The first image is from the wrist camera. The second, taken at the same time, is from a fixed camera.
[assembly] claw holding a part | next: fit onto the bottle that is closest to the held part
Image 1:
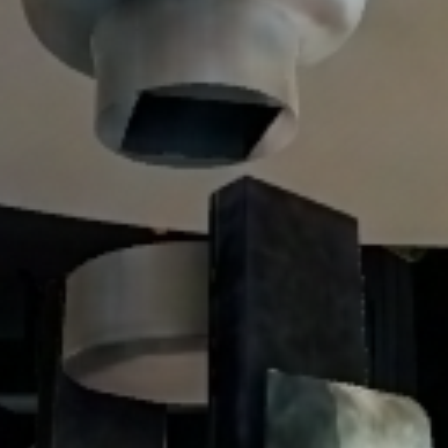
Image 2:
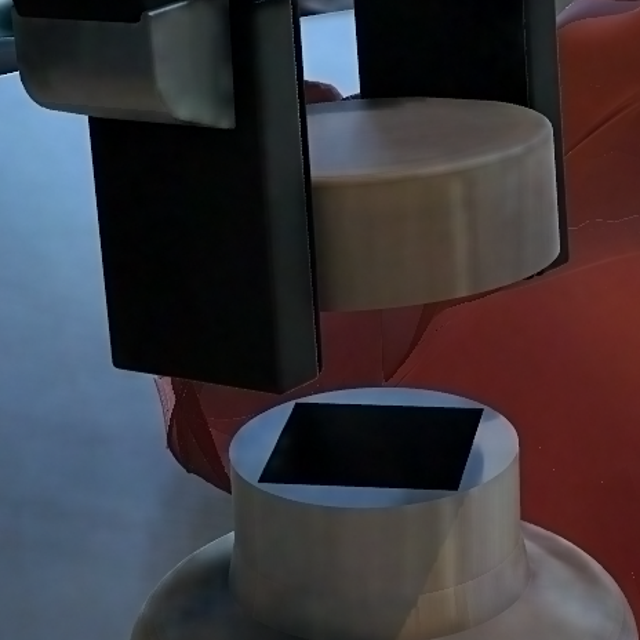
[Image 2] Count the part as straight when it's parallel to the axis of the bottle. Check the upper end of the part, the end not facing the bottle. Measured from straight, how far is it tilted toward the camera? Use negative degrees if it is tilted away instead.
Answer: -6°
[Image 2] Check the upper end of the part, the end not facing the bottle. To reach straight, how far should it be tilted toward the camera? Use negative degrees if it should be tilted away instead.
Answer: 6°
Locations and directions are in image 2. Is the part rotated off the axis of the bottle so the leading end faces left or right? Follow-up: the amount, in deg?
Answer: 2° right
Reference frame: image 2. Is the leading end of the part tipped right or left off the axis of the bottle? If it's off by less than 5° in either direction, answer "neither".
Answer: neither
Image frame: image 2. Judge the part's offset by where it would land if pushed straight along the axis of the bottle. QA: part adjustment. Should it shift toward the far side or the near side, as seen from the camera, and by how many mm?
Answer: Far side, 7.4 mm
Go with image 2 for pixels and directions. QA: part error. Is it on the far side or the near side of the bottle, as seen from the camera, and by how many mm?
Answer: Near side, 7.4 mm
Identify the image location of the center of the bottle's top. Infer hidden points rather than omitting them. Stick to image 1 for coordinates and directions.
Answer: x=196, y=130
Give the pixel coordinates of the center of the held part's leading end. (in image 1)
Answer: x=197, y=293
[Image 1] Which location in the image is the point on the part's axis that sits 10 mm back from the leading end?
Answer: x=196, y=357
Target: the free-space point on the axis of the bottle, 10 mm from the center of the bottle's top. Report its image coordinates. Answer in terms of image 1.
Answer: x=197, y=191
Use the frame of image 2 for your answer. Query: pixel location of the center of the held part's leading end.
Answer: x=364, y=259
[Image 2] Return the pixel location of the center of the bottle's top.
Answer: x=373, y=444
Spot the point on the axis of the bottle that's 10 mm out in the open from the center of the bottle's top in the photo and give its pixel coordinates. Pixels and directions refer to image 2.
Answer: x=369, y=358
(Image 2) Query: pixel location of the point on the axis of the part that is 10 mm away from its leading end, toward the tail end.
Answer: x=357, y=162
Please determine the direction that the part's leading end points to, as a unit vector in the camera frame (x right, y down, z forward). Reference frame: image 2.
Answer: [0.09, 0.97, 0.24]
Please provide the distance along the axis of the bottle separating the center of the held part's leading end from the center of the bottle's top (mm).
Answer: 23.8
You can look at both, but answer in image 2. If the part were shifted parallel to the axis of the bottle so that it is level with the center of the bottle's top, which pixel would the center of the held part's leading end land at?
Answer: x=374, y=473
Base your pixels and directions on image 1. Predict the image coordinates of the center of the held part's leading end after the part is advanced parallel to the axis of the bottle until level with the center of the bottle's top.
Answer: x=194, y=149
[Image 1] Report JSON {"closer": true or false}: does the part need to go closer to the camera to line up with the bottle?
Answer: {"closer": true}
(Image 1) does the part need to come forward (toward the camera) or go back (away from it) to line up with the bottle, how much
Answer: forward, 7.3 mm
